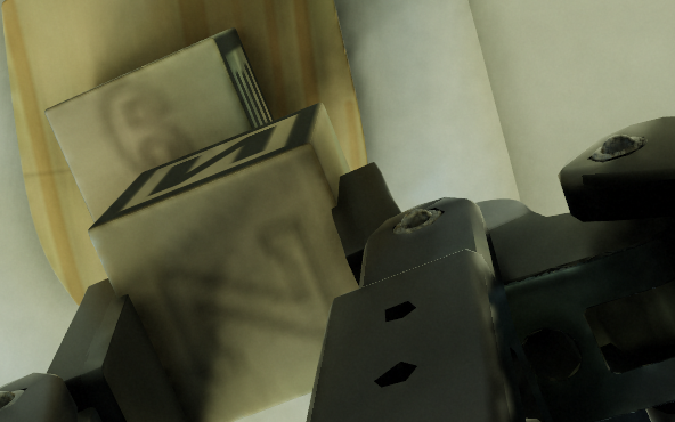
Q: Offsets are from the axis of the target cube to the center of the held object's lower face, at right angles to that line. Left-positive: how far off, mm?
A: -16.6 mm

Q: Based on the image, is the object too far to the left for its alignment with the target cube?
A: No

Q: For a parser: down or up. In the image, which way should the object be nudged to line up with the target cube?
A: up

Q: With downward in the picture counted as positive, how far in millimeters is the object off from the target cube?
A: +9.0 mm

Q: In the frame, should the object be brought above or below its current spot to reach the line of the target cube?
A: Above

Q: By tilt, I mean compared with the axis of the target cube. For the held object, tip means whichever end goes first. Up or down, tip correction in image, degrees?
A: Down 2°
